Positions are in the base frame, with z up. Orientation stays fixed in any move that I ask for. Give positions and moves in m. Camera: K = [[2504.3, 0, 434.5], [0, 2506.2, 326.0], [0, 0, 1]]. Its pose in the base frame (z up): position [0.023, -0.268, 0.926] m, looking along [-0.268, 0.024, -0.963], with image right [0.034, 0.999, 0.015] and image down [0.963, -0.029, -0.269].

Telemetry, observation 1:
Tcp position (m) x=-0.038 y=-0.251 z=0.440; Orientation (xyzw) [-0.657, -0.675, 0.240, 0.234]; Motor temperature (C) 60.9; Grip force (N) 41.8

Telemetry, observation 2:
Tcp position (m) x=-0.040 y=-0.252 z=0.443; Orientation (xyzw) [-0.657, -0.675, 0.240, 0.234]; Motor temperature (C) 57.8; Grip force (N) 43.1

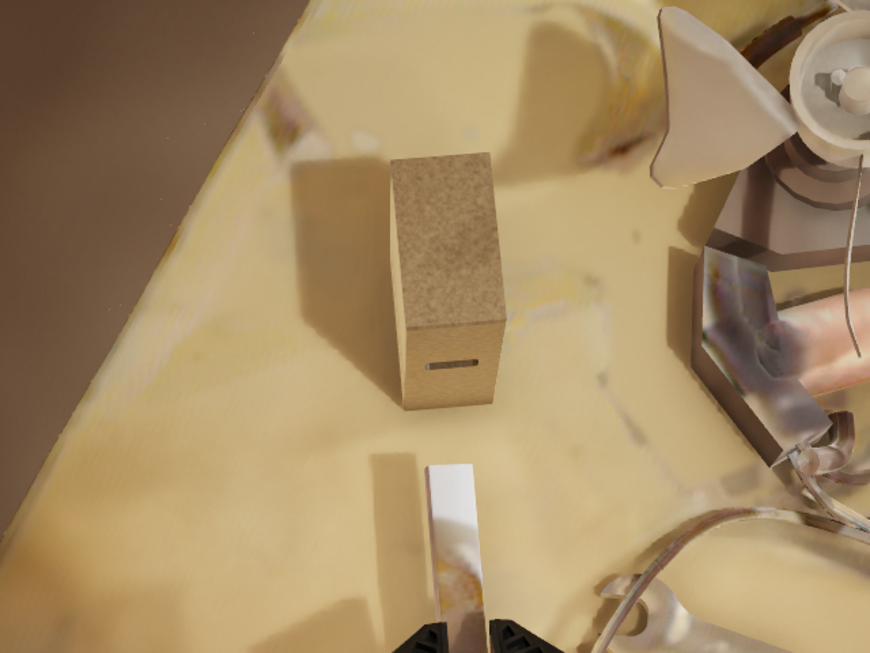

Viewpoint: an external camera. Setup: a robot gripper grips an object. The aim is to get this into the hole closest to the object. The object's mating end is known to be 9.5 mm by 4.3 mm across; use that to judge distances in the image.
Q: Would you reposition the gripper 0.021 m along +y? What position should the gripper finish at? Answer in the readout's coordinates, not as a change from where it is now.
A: x=-0.040 y=-0.231 z=0.443
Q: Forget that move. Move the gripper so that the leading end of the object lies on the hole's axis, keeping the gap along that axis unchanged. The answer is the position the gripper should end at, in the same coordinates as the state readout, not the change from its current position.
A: x=-0.040 y=-0.249 z=0.446
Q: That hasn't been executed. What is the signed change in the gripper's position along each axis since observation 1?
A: x=-0.002 y=-0.001 z=0.003
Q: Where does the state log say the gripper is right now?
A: x=-0.040 y=-0.252 z=0.443
